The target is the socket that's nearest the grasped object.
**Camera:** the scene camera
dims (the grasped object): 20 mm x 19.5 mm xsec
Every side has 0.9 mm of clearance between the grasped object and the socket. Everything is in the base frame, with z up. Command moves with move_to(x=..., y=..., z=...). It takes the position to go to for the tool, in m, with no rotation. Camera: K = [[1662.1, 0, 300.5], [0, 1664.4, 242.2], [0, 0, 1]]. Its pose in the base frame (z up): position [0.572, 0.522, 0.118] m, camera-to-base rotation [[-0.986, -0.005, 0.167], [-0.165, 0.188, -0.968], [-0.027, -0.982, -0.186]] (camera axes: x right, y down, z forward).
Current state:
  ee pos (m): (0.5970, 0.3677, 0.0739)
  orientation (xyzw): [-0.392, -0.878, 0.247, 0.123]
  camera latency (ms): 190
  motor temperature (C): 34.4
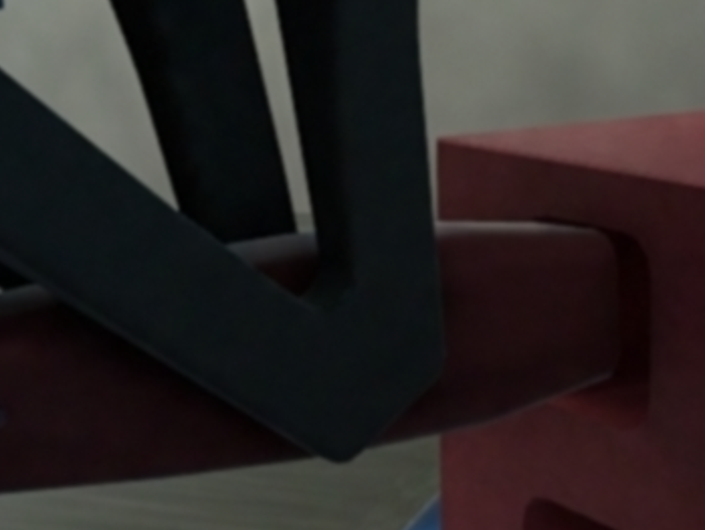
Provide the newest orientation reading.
[-0.392, -0.878, 0.247, 0.123]
